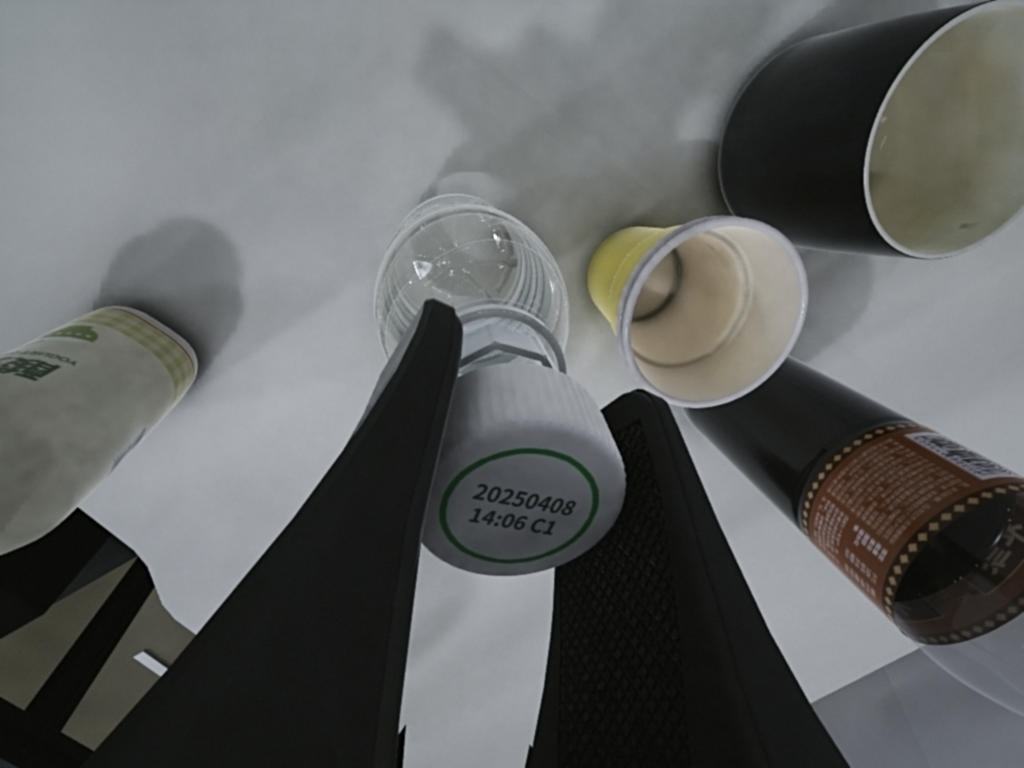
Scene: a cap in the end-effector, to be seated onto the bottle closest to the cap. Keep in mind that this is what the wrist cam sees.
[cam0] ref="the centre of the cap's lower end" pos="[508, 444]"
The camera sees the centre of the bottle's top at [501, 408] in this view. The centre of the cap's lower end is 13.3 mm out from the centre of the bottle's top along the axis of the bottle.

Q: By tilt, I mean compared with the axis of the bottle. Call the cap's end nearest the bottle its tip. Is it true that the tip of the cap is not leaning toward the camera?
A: No
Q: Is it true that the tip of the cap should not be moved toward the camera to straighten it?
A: Yes
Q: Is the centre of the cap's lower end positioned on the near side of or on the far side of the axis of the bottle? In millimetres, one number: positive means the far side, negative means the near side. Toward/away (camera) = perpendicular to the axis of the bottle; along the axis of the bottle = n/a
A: -0.2
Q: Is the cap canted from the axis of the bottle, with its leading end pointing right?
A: yes
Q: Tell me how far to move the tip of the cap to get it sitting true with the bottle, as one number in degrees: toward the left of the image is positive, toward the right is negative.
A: 4°
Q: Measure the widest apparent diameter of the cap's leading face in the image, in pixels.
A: 194 px
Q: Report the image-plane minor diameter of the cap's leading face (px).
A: 150 px
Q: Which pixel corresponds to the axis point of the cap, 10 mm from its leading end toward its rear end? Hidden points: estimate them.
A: [516, 488]
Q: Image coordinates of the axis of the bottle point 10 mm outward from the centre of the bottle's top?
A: [509, 434]
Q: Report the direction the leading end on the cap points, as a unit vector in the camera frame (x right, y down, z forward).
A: [-0.12, -0.54, 0.84]
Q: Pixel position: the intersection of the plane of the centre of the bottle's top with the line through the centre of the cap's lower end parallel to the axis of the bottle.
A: [497, 408]
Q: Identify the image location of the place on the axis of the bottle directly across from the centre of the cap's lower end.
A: [512, 444]
